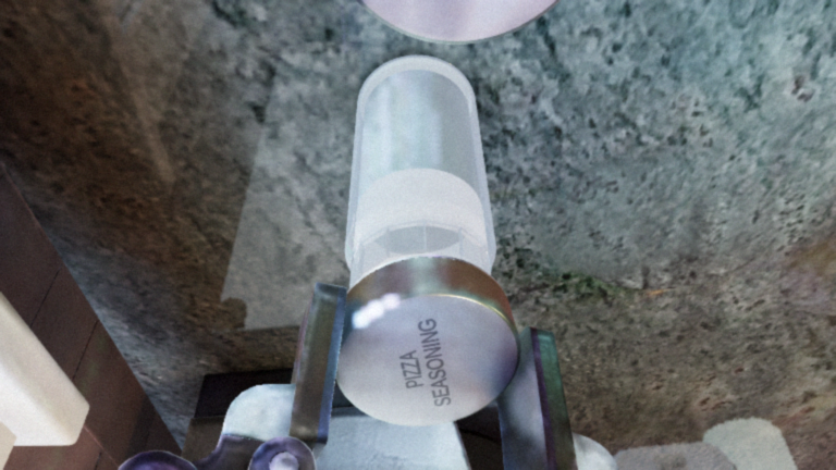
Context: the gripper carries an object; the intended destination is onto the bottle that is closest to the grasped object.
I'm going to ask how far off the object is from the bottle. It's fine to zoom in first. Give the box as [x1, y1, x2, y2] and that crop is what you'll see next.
[250, 160, 550, 460]
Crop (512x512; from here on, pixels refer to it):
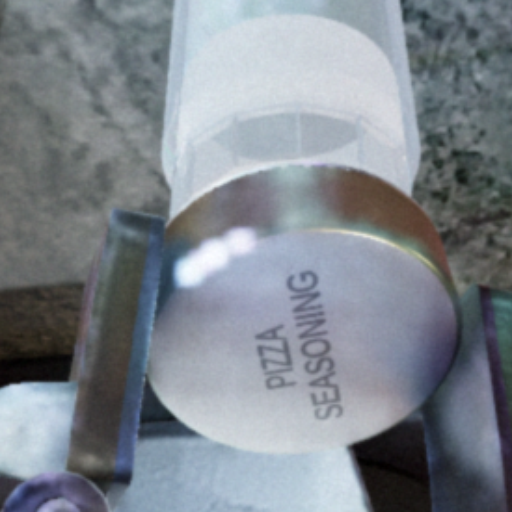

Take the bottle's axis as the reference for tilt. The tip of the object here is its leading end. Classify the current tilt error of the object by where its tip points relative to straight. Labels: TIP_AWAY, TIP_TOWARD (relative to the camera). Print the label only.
TIP_AWAY

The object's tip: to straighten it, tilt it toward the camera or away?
Toward, by 13°.

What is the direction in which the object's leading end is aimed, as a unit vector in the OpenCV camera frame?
[-0.09, -0.55, 0.83]

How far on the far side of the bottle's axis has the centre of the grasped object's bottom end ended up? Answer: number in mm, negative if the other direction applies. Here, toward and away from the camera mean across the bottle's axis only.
-2

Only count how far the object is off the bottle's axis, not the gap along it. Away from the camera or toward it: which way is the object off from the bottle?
toward

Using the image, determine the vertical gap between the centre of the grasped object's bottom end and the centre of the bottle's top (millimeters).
11 mm

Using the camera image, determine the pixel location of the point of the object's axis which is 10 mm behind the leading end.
(302, 330)

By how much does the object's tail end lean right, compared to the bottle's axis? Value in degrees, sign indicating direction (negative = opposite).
+5

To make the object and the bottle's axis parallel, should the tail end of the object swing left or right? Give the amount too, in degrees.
left, 5°

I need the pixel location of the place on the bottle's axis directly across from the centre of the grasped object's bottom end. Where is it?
(295, 291)

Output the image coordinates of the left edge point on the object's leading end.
(143, 294)

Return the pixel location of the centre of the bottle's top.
(293, 233)
